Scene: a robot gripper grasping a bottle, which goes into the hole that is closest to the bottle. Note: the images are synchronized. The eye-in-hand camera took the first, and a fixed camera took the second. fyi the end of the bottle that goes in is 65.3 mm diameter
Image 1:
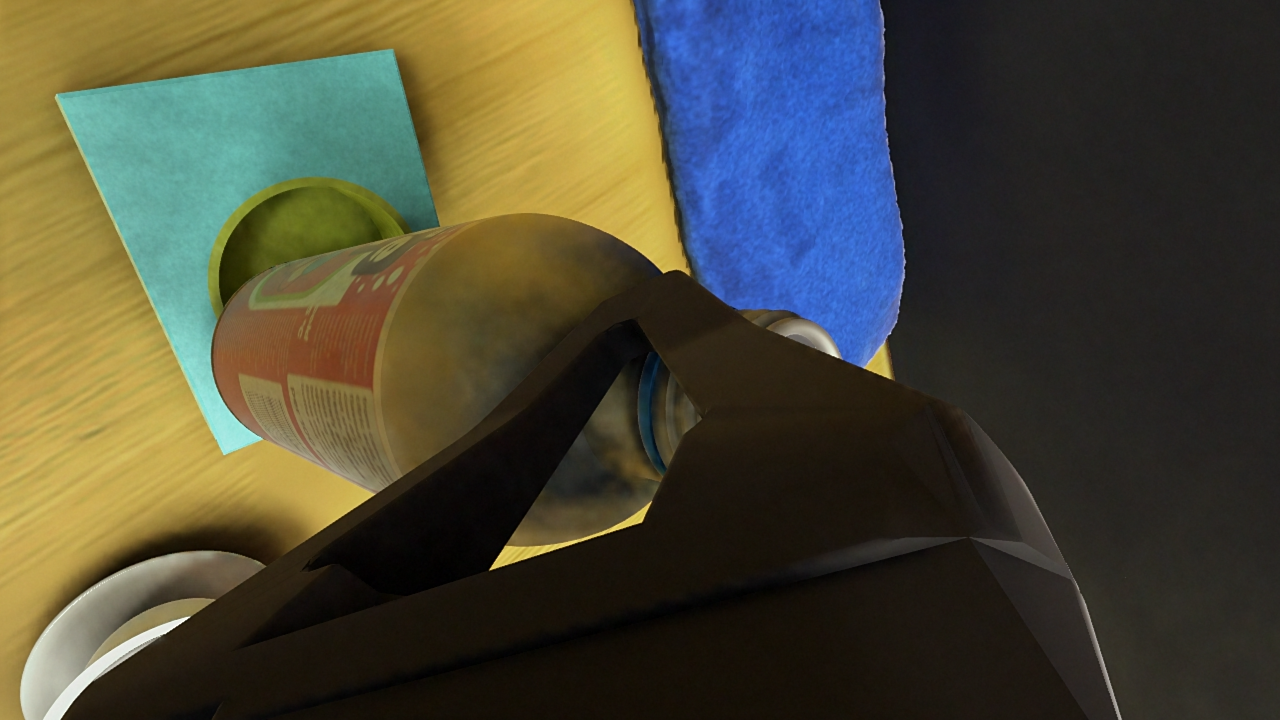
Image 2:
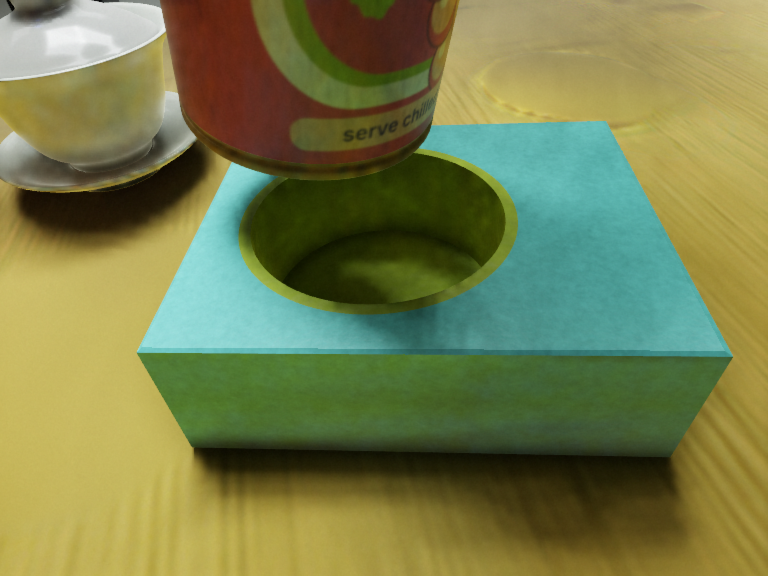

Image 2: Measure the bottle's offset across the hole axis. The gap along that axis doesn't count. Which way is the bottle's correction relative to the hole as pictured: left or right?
Right
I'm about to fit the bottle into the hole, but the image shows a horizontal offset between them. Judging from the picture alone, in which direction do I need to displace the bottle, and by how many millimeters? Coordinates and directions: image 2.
Right, 14.3 mm.
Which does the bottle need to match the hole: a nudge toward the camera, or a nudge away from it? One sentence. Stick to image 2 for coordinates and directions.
It needs a nudge toward the camera.
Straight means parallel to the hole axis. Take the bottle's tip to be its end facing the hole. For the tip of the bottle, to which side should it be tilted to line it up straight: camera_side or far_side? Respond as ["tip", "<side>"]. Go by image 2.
["tip", "camera_side"]
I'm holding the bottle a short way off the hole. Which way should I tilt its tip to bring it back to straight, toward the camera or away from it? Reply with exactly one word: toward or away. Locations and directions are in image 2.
toward
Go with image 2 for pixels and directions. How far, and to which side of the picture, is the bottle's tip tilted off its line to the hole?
9° to the left
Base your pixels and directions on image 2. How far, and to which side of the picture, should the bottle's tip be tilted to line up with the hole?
9° to the right
